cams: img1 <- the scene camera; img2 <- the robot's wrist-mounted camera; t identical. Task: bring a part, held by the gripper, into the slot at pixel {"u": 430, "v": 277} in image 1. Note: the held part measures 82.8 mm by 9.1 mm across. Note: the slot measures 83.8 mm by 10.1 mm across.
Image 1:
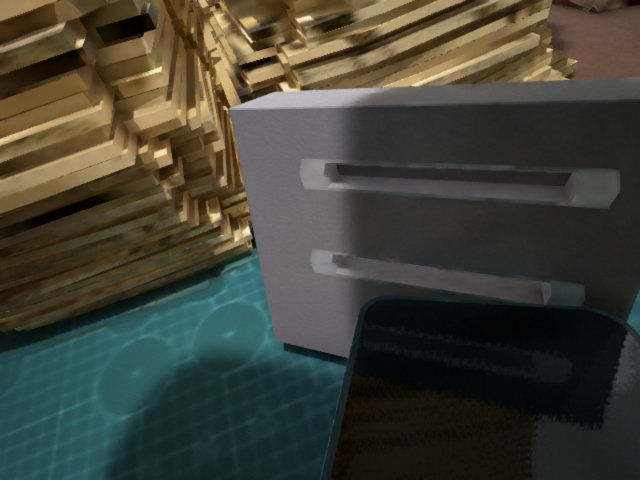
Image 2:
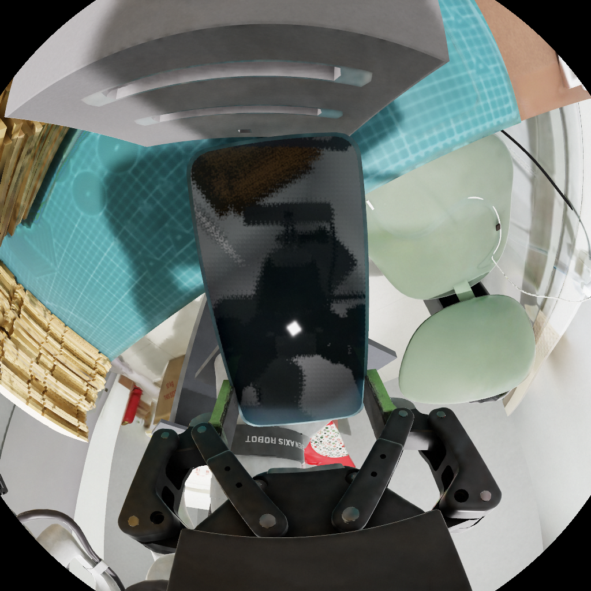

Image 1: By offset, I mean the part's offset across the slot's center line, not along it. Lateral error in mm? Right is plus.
18.8 mm

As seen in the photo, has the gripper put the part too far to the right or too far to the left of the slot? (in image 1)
It has put it too far to the right.

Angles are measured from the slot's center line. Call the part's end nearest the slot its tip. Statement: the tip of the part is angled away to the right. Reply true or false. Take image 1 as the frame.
false

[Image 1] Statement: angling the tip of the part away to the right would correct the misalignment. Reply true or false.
true

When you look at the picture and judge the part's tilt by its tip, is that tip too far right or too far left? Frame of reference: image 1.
The tip is too far left.

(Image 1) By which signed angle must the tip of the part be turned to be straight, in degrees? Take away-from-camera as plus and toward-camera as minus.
-4°

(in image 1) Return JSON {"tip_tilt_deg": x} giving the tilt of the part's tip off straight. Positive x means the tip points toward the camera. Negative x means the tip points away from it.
{"tip_tilt_deg": -4}
